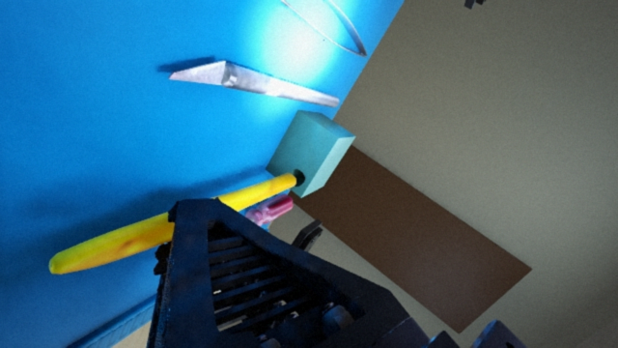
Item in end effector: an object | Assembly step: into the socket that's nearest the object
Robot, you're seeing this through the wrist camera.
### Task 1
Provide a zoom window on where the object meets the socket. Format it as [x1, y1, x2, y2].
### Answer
[230, 120, 330, 220]
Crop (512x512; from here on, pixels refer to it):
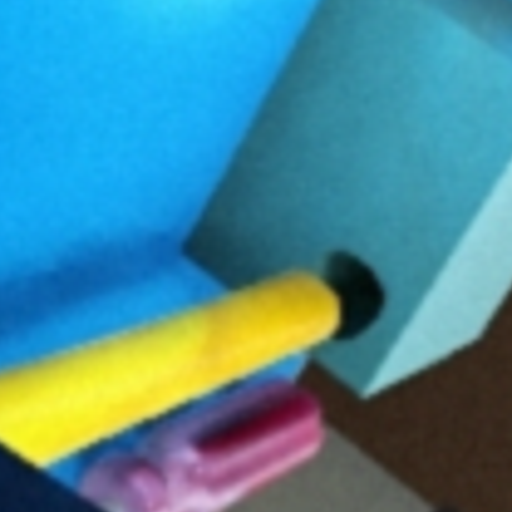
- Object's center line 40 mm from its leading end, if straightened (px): [121, 370]
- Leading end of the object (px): [317, 301]
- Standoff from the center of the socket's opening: 6.4 mm
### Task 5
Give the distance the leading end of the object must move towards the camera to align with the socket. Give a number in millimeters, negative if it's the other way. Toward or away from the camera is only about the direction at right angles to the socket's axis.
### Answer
-0.2
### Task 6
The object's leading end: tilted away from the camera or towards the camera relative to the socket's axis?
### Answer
Towards
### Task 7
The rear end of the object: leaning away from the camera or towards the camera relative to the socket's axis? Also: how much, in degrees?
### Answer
Away, 10°
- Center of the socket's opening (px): [340, 295]
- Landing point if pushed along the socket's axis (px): [341, 293]
